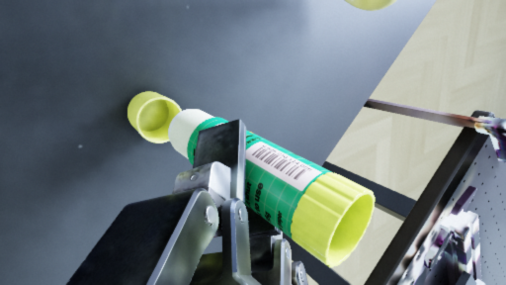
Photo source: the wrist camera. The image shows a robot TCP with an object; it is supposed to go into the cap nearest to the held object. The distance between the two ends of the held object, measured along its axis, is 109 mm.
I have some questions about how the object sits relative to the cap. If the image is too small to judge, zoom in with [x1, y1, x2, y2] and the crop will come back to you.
[90, 60, 300, 270]
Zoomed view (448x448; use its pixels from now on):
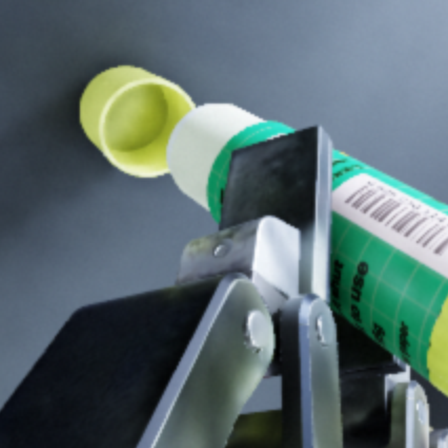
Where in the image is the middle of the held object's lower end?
[206, 146]
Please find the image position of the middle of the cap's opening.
[150, 128]
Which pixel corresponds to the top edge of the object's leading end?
[206, 103]
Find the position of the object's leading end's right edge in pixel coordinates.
[244, 137]
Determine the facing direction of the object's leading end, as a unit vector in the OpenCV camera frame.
[-0.67, -0.35, 0.65]
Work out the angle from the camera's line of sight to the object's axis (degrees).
37°
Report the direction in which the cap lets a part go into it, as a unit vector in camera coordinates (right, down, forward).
[-0.53, -0.27, 0.80]
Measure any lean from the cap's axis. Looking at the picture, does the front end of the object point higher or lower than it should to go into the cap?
higher
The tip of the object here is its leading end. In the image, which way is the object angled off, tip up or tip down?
Tip up
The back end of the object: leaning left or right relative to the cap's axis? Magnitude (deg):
right, 10°
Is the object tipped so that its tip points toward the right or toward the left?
Its tip points toward the left.
